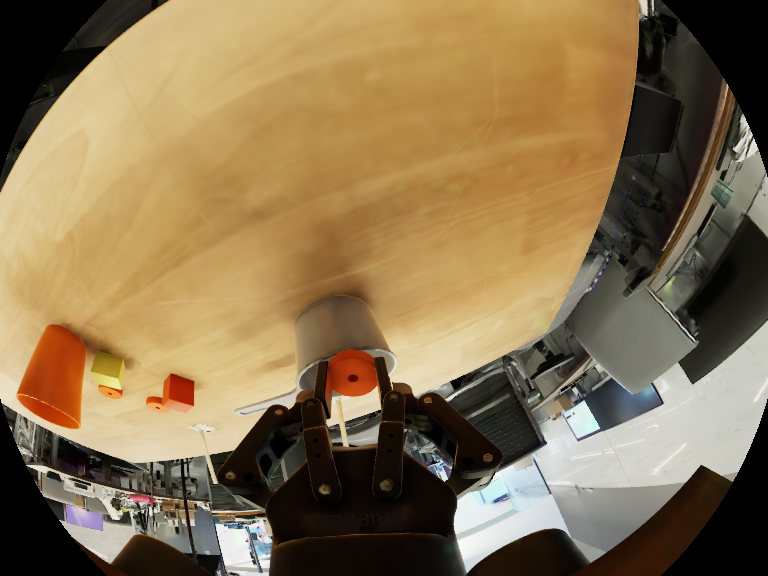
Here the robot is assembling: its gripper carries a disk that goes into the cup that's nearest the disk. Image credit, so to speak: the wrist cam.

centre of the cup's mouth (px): (347, 377)
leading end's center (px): (353, 369)
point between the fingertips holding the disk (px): (352, 368)
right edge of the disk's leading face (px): (378, 365)
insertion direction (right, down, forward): [-0.31, -0.71, 0.63]
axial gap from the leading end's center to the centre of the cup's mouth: 8.9 mm
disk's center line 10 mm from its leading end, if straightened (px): (356, 382)
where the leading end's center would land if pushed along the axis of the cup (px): (349, 359)

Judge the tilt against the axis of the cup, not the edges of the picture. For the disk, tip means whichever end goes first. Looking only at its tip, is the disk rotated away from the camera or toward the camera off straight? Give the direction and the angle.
Away from the camera, 26°

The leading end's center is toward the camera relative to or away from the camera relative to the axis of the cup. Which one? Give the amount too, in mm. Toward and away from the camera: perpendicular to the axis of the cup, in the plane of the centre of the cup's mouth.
29.6 mm toward

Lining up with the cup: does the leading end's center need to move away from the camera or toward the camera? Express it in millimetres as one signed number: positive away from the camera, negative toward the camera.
+29.6

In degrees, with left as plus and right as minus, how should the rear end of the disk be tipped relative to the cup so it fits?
-10°

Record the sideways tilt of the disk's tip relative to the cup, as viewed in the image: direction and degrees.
Right, 10°

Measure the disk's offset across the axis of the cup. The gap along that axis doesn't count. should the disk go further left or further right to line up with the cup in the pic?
further left
